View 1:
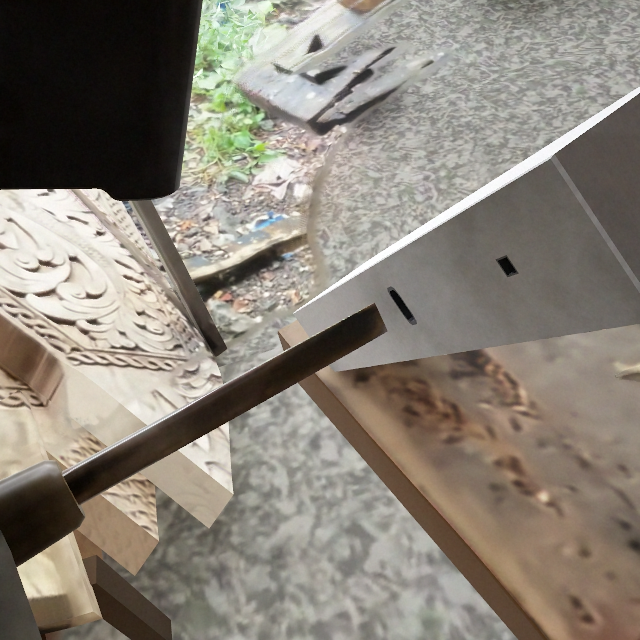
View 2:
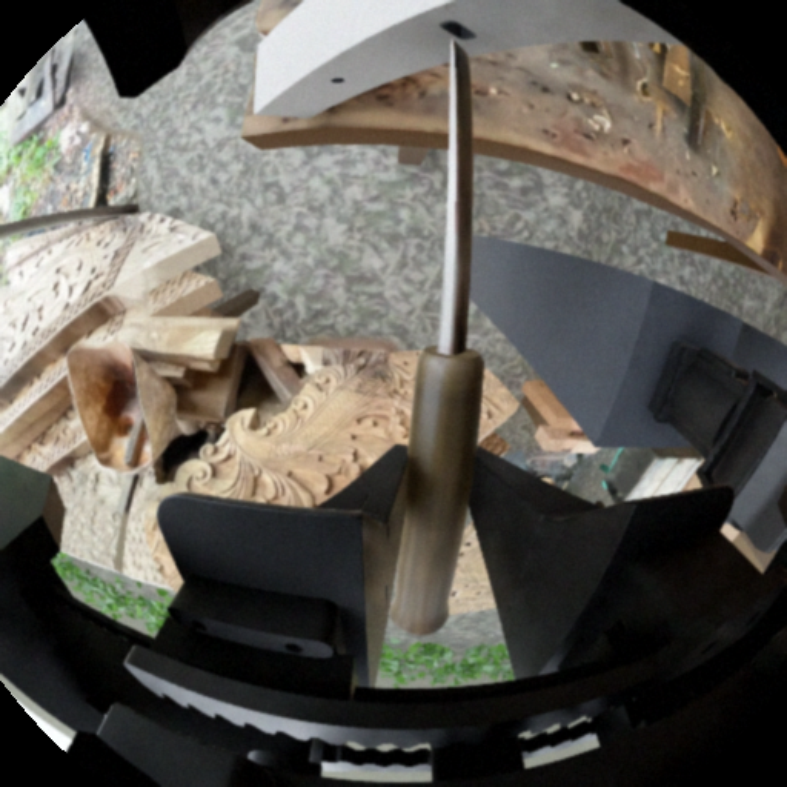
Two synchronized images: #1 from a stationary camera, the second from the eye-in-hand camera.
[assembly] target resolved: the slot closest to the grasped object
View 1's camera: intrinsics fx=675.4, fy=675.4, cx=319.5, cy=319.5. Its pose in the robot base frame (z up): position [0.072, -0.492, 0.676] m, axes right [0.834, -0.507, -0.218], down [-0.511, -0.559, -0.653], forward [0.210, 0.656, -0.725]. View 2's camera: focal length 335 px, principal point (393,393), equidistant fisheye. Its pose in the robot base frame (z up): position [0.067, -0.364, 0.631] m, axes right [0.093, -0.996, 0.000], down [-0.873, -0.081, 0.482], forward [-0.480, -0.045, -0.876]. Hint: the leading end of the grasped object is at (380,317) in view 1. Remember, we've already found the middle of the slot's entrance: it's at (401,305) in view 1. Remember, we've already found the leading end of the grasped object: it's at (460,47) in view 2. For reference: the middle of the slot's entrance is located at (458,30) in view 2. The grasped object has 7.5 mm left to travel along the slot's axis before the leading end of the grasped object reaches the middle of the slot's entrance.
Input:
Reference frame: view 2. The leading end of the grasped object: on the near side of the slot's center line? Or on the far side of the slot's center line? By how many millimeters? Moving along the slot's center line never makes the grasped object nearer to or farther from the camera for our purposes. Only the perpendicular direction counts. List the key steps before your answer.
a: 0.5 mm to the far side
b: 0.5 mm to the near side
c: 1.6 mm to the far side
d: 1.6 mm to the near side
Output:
View 2: leading end at (460,47), slot at (458,30)
View 1: leading end at (380,317), slot at (401,305)
Let g be the gap along the axis, d the offset away from view 2's camera, and s the offset to the right in view 2
s ≈ 0.3 mm
In view 2 it looks 5.4 mm out along the axis: 0.84 g + 0.55 d = 5.4
In view 1 it looks -1.0 mm across the axis (down is positive): 0.75 d + 0.66 s = -1.0
Solving: g = 7.5 mm, d = -1.6 mm
Answer: d
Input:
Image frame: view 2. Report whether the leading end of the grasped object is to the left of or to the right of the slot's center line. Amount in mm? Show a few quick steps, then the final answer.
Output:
Leading end at (460,47), slot at (458,30)
Gap along the axis ≈ 7.5 mm
Pushed straight in, it lands at (459,28)
Its miss has a component of 1.0 px right
Scale that way ≈ 3.54 px/mm
Offset = 1.0 / 3.54 = 0.3 mm
Answer: 0.3 mm right
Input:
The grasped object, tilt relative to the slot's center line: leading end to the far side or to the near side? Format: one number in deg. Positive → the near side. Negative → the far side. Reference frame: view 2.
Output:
-9
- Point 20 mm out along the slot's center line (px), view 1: (346,346)
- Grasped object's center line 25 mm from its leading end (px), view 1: (305,358)
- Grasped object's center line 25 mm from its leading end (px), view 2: (461,114)
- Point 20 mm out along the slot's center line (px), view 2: (460,83)
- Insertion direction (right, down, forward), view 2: [0.00, -0.88, -0.48]
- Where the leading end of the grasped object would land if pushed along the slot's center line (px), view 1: (401,302)
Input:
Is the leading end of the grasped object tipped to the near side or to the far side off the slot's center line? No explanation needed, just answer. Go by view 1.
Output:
Far side
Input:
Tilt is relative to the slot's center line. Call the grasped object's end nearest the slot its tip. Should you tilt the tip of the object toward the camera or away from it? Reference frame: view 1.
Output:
toward
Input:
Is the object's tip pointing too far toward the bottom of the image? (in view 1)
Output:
Yes
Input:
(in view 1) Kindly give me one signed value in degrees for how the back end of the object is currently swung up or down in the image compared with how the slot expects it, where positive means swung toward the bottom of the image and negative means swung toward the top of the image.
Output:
-7°
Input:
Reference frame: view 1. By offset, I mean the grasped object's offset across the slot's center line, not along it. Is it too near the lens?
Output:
Yes
